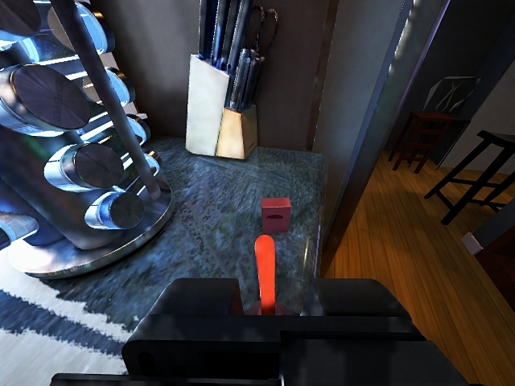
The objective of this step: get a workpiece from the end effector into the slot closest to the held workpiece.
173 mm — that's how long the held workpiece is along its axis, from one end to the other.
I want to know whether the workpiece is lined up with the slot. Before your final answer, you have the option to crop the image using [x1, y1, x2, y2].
[180, 200, 330, 350]
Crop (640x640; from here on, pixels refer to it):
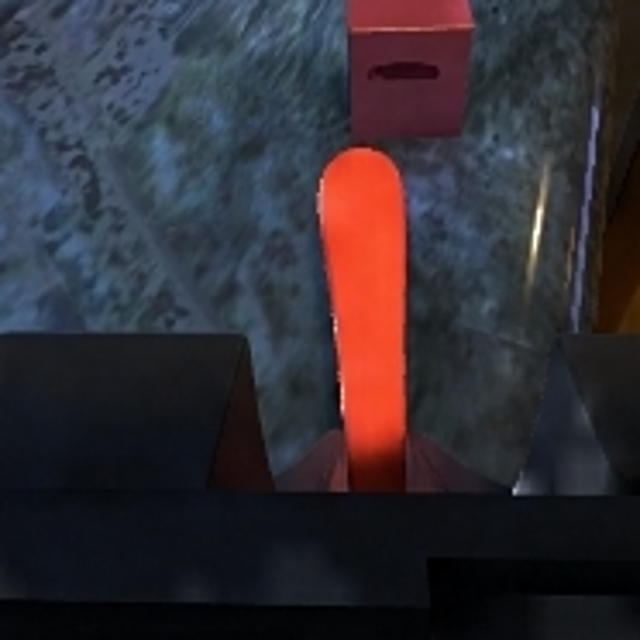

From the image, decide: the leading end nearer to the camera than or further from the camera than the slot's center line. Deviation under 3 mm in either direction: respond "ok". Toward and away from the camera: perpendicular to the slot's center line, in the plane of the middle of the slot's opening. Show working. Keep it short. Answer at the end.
Leading end at [360, 153], slot at [403, 71]
Gap along the axis ≈ 33.6 mm
Pushed straight in, it lands at [354, 66]
Its miss has a component of 9.7 px nearer to the camera
Scale that way ≈ 2.22 px/mm
Offset = 9.7 / 2.22 = 4.4 mm
Final answer: Nearer

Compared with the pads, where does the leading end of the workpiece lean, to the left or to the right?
Left

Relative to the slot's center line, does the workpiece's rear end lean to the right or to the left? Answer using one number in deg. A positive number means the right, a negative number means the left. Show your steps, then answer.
Leading end at [360, 153]
50 mm back along its center line: [372, 336]
If it were straight, that would be at [371, 336]
The difference has a component of 1.2 px to the right
At about 4.48 px/mm, that's 1.2 / 4.48 = 0.3 mm
Its rear end leans asin(0.3 / 50) = 0° that way
Final answer: 0

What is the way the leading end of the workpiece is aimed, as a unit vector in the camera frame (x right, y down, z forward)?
[-0.02, -0.62, 0.79]

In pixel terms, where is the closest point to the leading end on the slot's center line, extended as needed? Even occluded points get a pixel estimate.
[415, 158]
